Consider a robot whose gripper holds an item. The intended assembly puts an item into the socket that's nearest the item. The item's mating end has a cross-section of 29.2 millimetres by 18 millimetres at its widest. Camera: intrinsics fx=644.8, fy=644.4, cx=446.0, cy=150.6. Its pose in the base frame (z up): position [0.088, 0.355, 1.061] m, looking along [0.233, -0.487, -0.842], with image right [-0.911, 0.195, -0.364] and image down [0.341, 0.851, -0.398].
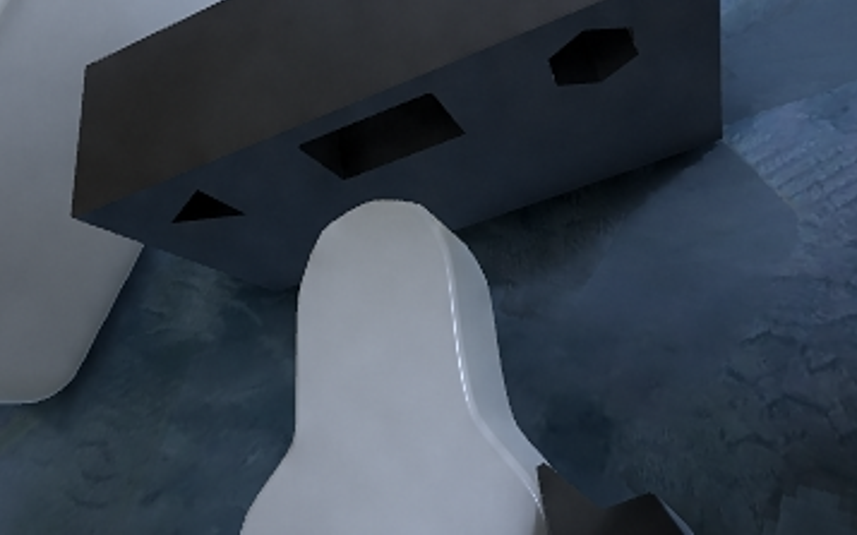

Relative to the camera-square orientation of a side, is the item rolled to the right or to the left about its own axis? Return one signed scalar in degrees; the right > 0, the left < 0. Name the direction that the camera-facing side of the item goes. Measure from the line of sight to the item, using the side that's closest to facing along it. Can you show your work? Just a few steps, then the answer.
Across its leading end, its midline runs from (362, 224) to (420, 209)
Square to the camera, that would run from (358, 219) to (423, 215)
So it's rolled about 26° to the left
=> -26
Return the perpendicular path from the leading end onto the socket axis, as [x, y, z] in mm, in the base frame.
[2.0, 0.0, -7.8]
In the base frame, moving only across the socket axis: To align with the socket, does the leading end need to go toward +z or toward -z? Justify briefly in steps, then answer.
Move to the right ≈ 1.1 mm, along [-0.93, 0.00, -0.37]
Move further from the camera ≈ 8.0 mm, along [0.37, 0.00, -0.93]
z: 1.1 × -0.37 + 8.0 × -0.93 = -7.8 mm
=> -z
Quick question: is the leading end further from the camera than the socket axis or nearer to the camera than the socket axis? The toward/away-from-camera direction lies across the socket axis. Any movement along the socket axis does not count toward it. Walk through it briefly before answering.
Leading end at (391, 217), socket at (383, 139)
Gap along the axis ≈ 21.8 mm
Pushed straight in, it lands at (374, 120)
Its miss has a component of 20.4 px nearer to the camera
Scale that way ≈ 2.55 px/mm
Offset = 20.4 / 2.55 = 8.0 mm
=> nearer
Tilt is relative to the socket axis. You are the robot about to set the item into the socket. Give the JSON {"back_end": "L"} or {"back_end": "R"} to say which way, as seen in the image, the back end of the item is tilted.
{"back_end": "L"}
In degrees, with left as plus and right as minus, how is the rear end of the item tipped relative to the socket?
+6°
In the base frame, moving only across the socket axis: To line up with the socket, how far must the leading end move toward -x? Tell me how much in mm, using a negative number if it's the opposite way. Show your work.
Move to the right ≈ 1.1 mm, along [-0.93, 0.00, -0.37]
Move further from the camera ≈ 8.0 mm, along [0.37, 0.00, -0.93]
x: 1.1 × -0.93 + 8.0 × 0.37 = 1.9 mm
=> -1.9
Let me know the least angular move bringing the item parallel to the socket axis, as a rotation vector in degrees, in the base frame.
[-3, 0, 6]
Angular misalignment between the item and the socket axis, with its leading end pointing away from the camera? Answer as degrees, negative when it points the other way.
1
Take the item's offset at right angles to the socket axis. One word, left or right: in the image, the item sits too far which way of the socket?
left
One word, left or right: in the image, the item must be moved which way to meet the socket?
right
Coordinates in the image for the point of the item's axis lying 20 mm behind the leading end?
(396, 323)
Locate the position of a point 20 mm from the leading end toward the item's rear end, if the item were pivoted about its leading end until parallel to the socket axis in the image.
(409, 322)
